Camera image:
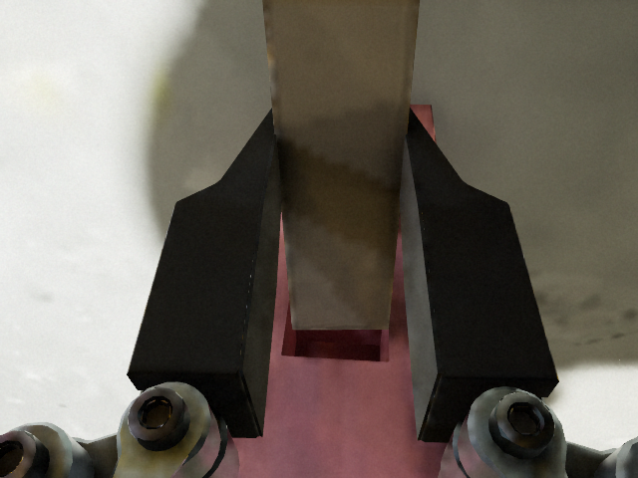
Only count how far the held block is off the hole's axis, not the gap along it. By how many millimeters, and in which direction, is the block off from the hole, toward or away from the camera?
2.2 mm away from the camera

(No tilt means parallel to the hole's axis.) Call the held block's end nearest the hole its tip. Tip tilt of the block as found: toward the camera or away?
As found, the tip is tilted 7° toward the camera.

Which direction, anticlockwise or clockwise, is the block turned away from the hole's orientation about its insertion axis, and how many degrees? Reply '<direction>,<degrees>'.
anticlockwise,4

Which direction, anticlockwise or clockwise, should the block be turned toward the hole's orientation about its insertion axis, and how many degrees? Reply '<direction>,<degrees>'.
clockwise,4
